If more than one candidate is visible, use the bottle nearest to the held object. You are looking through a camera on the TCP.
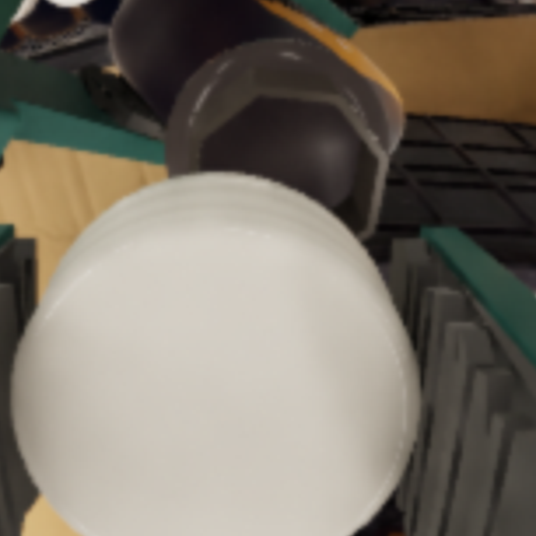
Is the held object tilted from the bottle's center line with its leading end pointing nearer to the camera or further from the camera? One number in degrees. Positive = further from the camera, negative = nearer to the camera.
7

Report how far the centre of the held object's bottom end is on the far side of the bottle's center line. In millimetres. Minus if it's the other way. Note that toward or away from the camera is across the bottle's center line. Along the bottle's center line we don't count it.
4.1

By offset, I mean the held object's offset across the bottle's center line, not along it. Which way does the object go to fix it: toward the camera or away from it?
Toward the camera, 4.1 mm.

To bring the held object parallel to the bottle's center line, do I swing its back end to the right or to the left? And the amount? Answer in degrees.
Left, 1°

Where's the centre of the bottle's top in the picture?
(287, 185)

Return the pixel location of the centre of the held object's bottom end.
(216, 340)

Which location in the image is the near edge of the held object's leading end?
(199, 172)

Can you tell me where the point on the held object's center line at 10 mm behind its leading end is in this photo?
(216, 382)

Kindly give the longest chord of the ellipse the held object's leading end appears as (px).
337 px

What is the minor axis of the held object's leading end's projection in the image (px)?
308 px

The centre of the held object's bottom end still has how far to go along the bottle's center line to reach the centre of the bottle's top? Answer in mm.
36.1 mm

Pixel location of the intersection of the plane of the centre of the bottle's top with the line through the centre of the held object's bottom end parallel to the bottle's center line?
(220, 216)

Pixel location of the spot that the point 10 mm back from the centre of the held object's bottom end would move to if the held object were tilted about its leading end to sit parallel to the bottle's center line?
(215, 394)
